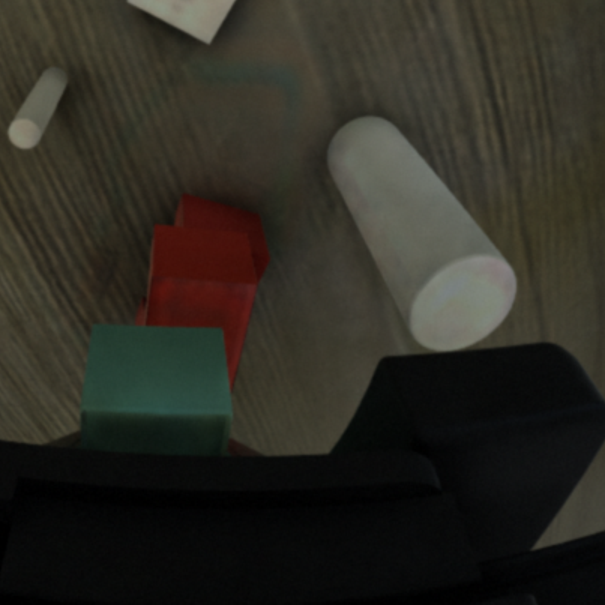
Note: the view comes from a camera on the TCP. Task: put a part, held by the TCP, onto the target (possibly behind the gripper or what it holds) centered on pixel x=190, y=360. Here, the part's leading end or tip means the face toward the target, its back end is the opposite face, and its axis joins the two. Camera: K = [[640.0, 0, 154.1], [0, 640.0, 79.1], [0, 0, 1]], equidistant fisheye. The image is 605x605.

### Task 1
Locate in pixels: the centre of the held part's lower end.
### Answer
(153, 414)
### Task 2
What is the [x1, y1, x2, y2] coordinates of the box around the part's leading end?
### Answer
[92, 321, 223, 484]
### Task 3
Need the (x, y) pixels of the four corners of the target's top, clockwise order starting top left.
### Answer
(150, 275), (259, 284), (224, 427), (131, 421)
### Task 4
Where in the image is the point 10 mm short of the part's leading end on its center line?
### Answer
(152, 442)
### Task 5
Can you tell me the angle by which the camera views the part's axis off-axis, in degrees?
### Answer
47°
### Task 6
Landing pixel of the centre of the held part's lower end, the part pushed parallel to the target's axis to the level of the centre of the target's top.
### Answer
(155, 340)
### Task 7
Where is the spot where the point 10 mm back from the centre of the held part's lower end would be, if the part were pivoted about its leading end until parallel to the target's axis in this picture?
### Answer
(152, 443)
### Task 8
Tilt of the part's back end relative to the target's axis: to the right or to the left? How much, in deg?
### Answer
right, 1°
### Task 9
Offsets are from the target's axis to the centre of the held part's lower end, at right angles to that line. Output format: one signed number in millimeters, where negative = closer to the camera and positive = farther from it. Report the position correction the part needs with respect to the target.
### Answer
8.2
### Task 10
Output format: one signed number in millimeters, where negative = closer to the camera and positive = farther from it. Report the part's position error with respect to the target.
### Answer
-8.2
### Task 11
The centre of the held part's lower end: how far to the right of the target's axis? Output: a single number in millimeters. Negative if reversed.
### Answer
-10.3
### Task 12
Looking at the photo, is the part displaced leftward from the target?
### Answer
Yes
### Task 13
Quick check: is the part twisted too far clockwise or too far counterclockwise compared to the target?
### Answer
counterclockwise
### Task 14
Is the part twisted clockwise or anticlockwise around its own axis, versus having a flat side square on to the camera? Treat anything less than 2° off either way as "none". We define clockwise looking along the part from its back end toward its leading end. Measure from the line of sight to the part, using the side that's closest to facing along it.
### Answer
none
